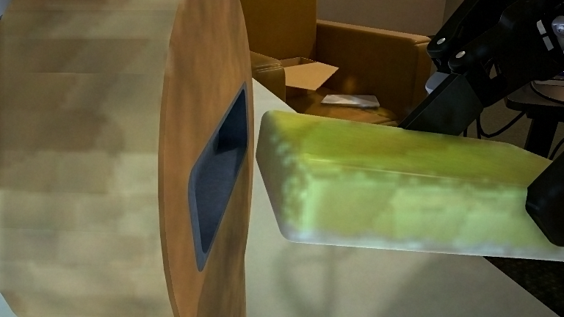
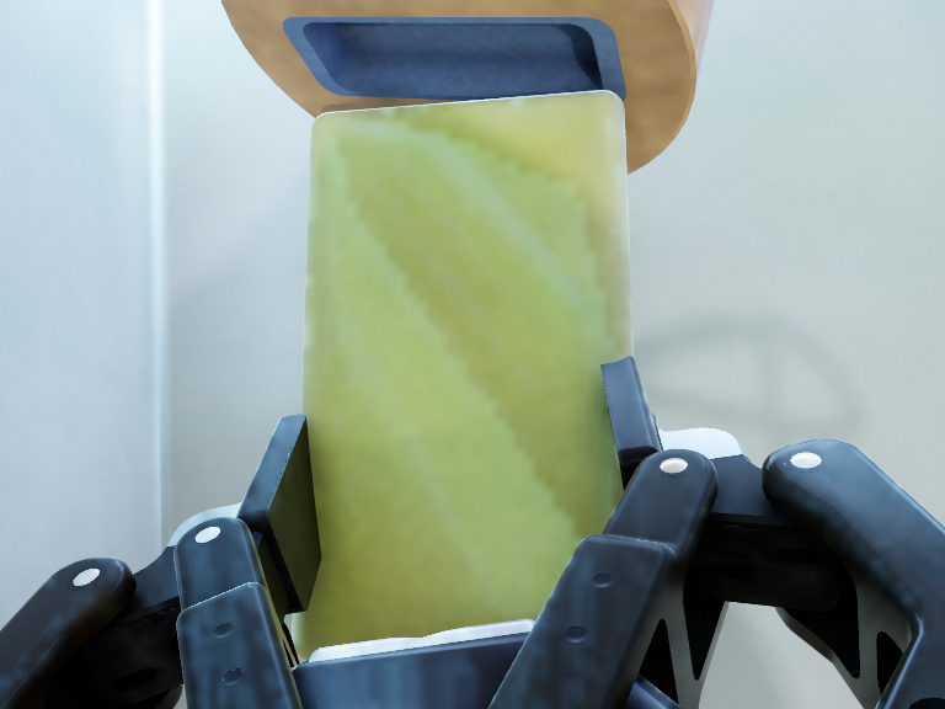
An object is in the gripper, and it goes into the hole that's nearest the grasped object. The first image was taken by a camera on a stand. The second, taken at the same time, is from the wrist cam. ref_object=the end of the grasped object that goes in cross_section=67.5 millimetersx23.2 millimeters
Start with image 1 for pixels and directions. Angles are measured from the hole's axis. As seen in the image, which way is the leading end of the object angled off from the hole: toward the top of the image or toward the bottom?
top
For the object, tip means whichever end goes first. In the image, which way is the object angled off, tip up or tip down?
Tip up
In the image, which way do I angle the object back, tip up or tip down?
Tip down
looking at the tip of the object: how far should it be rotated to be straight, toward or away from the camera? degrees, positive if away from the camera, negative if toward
+17°
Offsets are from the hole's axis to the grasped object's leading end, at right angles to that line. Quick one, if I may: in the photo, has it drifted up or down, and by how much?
Down, 1.5 mm
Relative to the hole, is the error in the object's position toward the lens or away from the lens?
Away from the lens
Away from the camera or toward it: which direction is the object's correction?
Toward the camera.
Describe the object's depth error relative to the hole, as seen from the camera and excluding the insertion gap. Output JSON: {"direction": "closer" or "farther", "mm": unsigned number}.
{"direction": "farther", "mm": 8.0}
